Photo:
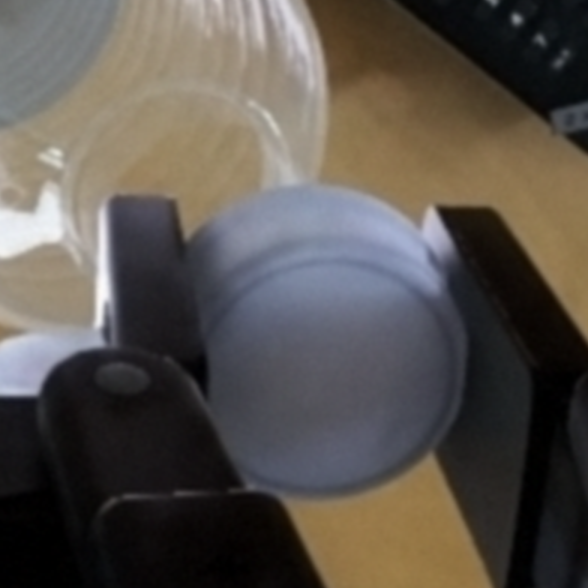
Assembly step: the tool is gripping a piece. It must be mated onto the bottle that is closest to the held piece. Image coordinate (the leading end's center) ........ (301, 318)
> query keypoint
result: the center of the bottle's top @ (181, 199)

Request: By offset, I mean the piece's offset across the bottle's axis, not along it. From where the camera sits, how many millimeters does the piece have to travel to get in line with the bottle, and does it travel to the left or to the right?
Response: 3 mm, to the left

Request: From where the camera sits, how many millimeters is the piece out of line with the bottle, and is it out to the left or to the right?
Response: 3 mm, to the right

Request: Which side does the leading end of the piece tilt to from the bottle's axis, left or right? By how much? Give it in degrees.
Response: right, 13°

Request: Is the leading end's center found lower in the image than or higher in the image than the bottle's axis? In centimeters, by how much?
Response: lower, 0.2 cm

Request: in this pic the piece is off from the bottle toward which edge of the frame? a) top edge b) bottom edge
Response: b
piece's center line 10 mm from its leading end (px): (318, 368)
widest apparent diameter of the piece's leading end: 293 px
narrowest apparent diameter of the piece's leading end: 261 px
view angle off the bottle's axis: 26°

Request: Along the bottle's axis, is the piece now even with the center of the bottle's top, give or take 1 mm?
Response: no
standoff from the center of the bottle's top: 3.0 cm
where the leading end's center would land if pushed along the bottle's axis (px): (202, 218)
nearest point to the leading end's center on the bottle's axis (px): (278, 297)
